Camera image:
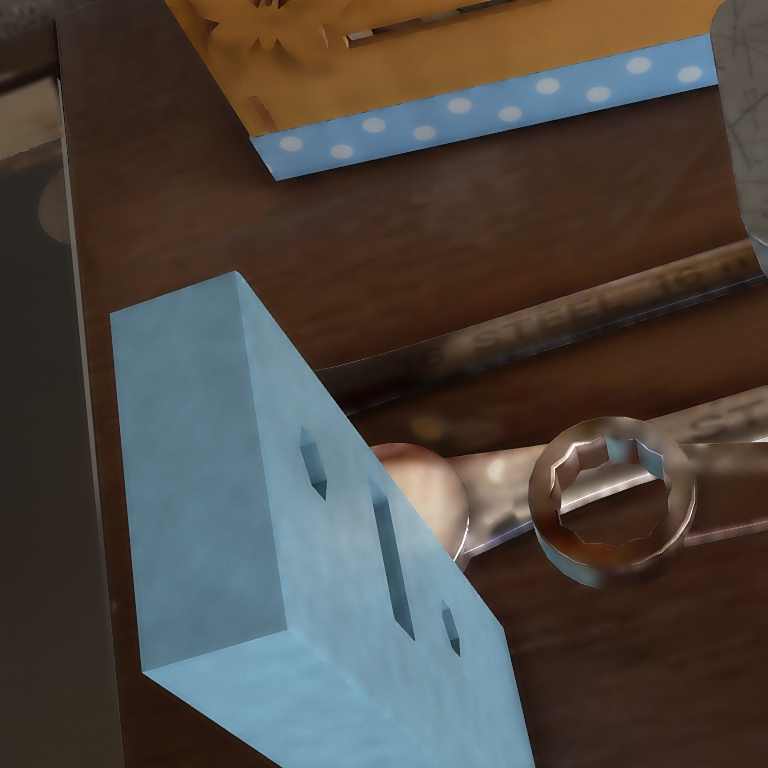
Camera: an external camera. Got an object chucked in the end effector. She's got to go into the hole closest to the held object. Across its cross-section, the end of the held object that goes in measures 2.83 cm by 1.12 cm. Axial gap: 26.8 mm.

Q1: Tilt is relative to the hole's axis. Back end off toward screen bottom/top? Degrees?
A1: Toward screen bottom, 10.3°

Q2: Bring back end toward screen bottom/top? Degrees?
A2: Toward screen top, 10.3°

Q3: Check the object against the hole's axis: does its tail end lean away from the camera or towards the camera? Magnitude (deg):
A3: 1.4 degrees away

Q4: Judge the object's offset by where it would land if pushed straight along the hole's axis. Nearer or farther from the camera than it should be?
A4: farther

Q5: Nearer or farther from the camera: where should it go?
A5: nearer
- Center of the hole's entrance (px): (390, 555)
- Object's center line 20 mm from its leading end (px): (642, 499)
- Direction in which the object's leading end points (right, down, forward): [-0.98, 0.13, 0.17]
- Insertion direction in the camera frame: [-0.94, 0.30, 0.18]
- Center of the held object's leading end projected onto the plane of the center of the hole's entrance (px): (391, 553)
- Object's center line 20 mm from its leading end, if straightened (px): (637, 479)
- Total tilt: 10.4 degrees
